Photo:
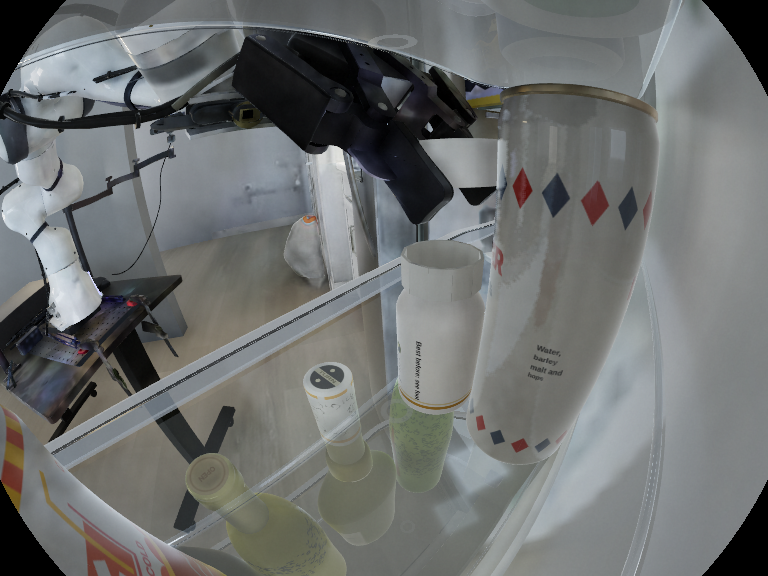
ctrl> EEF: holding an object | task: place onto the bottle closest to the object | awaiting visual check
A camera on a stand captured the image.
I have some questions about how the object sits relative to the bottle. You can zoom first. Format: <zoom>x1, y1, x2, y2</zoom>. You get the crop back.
<zoom>370, 140, 600, 370</zoom>
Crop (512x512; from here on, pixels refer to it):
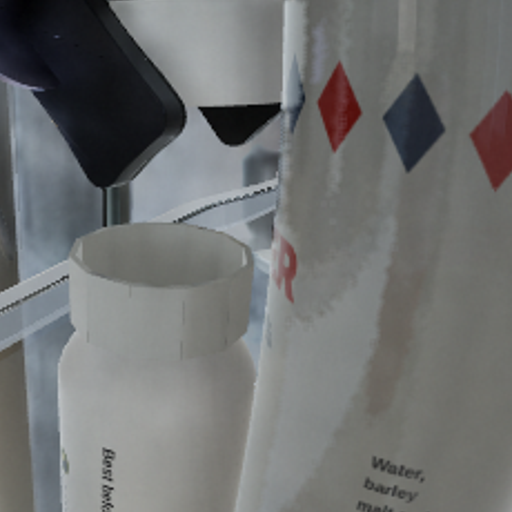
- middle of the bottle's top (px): (162, 250)
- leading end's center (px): (193, 93)
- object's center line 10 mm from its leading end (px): (190, 44)
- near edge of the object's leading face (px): (195, 106)
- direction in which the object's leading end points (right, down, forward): [0.09, 0.90, 0.43]
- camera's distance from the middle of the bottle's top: 13.5 cm
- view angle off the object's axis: 84°
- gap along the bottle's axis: 31.2 mm
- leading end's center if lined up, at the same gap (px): (164, 97)
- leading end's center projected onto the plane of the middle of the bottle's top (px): (188, 240)

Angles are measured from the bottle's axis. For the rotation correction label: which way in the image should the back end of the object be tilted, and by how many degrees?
Right, 3°

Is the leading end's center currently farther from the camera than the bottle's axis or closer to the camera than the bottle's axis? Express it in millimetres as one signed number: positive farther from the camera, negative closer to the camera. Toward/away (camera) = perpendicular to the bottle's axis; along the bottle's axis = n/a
6.5

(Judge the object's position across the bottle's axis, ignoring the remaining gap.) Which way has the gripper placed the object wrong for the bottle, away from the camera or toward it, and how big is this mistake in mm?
Away from the camera, 6.5 mm.

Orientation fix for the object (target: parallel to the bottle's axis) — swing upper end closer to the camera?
yes

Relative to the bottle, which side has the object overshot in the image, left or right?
Right

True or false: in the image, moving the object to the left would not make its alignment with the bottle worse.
True
